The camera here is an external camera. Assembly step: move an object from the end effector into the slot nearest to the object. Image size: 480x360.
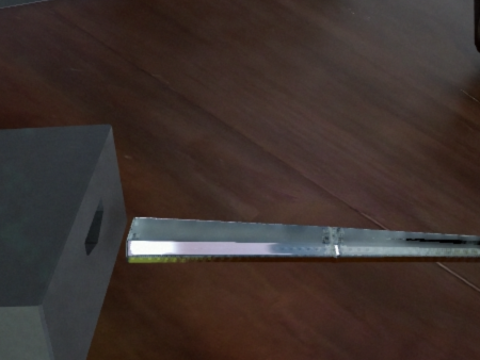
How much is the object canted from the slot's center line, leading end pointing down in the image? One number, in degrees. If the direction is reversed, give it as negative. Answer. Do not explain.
-3
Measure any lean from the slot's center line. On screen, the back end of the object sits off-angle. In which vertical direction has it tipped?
Down
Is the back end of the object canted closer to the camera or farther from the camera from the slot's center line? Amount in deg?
farther, 5°
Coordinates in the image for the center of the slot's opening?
[95, 230]
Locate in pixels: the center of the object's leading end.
[126, 241]
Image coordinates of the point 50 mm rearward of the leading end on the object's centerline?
[333, 244]
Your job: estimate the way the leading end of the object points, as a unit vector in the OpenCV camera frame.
[-1.00, -0.01, 0.04]
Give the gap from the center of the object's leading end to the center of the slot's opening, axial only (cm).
0.78 cm
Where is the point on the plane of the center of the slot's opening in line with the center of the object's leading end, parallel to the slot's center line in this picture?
[95, 242]
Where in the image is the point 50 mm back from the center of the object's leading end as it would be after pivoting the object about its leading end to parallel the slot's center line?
[334, 234]
